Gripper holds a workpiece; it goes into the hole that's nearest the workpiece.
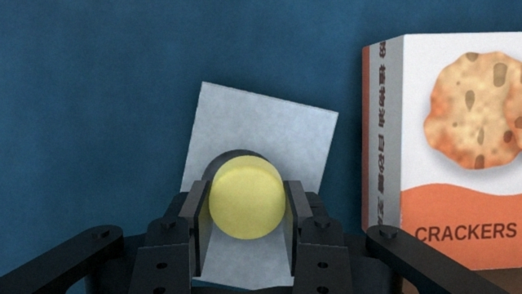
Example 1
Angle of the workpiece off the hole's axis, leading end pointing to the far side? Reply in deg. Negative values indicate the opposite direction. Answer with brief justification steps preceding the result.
If it were straight, the workpiece would be seen about 16° from end-on
It's seen about 19° from end-on
Its back end leans 19 - 16 = 3° to the far side, so its leading end points to the near side
Final answer: -3

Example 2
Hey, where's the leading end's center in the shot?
(247, 190)

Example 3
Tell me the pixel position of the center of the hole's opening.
(240, 188)

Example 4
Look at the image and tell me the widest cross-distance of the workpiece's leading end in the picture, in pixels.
71 px

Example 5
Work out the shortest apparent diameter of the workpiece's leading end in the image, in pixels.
68 px

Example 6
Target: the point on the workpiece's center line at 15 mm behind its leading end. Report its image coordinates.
(247, 202)

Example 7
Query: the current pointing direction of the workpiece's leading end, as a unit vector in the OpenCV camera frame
[-0.03, -0.21, 0.98]

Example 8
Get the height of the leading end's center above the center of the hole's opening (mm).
5.6 mm

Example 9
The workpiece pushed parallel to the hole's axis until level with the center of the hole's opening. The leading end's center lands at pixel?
(247, 186)

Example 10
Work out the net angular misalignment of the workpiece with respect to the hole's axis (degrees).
3 deg
